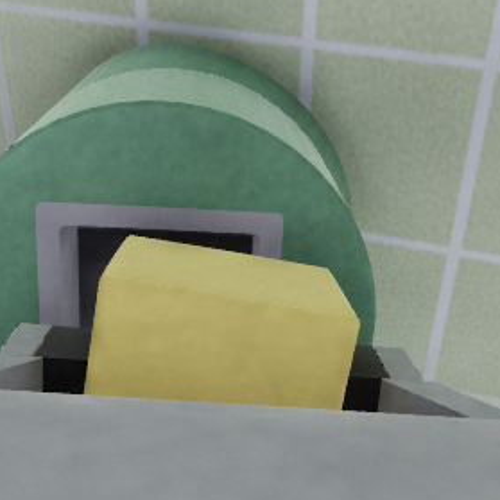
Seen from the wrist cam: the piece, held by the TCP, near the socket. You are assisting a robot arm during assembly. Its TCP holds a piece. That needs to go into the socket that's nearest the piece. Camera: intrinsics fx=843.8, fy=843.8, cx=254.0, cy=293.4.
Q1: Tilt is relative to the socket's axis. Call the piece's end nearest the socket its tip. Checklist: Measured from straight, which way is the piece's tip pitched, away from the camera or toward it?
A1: The tip is pitched 9° away from the camera.
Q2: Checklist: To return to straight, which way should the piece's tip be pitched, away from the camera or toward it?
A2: The tip should be pitched 9° toward the camera.
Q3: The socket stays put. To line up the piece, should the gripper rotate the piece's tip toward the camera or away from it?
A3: Rotate the tip 9° toward the camera.
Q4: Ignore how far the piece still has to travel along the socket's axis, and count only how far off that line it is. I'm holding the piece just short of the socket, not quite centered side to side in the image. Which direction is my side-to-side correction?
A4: Leftward.
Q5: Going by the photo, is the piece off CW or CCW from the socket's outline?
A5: It's off 7° CW.
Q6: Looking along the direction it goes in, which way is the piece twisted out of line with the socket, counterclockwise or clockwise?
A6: It's twisted 7° clockwise out of line.
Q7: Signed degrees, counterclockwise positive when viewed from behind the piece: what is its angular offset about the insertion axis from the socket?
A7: -7
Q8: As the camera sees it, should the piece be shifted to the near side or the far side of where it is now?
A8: the far side
